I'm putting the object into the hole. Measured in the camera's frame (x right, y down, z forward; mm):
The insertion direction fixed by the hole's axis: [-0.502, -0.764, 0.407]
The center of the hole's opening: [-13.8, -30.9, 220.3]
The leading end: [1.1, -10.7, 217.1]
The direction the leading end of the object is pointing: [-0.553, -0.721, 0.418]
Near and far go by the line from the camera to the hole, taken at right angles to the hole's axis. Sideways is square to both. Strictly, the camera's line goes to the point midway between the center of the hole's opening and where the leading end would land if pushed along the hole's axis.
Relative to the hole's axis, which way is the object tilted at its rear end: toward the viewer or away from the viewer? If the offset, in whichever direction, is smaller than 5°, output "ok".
ok
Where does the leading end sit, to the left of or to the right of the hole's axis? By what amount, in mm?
1.1 mm right
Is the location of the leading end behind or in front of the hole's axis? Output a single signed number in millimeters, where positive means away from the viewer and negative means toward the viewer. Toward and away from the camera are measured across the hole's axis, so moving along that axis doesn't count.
7.4
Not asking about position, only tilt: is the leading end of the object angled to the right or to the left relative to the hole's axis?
Left
